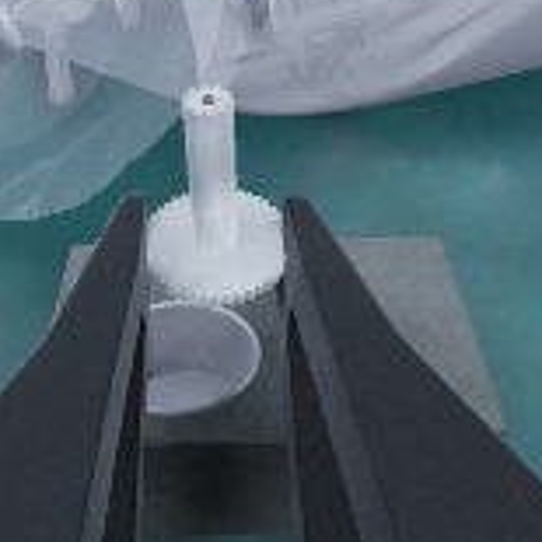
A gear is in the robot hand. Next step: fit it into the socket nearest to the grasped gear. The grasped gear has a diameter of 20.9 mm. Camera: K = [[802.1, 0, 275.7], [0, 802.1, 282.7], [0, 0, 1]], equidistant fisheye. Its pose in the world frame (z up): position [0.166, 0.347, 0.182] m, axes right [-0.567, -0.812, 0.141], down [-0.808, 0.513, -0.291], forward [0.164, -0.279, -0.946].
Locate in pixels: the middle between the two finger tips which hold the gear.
x=214, y=225

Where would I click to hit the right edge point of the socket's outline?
x=253, y=347

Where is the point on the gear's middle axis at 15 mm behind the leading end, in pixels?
x=212, y=176

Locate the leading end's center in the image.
x=216, y=254

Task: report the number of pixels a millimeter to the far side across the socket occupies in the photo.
4.1

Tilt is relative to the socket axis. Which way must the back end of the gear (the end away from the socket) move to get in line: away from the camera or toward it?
Away from the camera

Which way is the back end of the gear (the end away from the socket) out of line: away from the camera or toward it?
Toward it

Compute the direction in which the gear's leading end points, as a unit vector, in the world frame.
[-0.37, 0.12, -0.92]

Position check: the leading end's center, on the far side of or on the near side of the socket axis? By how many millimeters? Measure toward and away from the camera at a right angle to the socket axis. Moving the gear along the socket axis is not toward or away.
6.0 mm to the near side

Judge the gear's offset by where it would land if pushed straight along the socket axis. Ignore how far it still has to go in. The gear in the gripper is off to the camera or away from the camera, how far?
To the camera, 6.0 mm.

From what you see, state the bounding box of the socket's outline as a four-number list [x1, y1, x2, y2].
[101, 304, 253, 409]

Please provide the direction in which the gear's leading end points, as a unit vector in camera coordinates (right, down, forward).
[-0.02, 0.63, 0.78]

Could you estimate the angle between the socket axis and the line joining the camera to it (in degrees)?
47

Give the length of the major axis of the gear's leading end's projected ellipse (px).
148

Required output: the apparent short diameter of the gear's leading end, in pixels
111

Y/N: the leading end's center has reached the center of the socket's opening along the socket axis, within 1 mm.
no

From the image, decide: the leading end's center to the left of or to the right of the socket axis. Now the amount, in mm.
7.0 mm right

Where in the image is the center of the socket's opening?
x=177, y=353

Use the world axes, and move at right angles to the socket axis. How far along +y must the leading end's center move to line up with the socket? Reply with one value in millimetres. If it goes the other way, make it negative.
3.5

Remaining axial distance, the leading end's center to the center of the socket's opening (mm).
23.8 mm

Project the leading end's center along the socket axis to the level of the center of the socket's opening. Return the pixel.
x=222, y=375
